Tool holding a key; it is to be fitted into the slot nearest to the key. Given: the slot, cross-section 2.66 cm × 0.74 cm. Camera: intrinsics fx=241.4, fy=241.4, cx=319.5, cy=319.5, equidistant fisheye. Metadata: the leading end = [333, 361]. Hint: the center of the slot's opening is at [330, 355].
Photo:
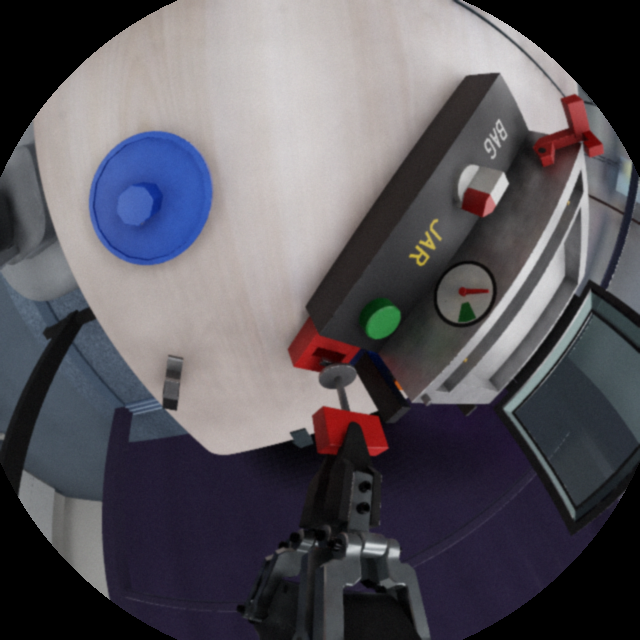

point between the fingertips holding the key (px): [349, 425]
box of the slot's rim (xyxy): [312, 347, 346, 362]
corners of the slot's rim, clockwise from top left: [318, 347], [346, 355], [340, 362], [312, 355]
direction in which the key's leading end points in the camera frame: [-0.14, -0.62, 0.77]
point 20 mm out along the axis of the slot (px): [340, 375]
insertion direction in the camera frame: [-0.31, -0.58, 0.75]
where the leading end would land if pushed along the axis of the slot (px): [331, 357]
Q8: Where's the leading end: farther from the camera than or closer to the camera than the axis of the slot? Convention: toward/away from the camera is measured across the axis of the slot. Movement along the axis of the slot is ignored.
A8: farther
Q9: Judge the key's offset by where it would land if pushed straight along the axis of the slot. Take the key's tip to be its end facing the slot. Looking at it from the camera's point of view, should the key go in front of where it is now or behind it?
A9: front
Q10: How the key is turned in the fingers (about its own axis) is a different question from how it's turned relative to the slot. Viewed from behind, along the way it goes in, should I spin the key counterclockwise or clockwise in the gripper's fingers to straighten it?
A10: counterclockwise
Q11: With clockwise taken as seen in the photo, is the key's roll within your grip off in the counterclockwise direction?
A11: No
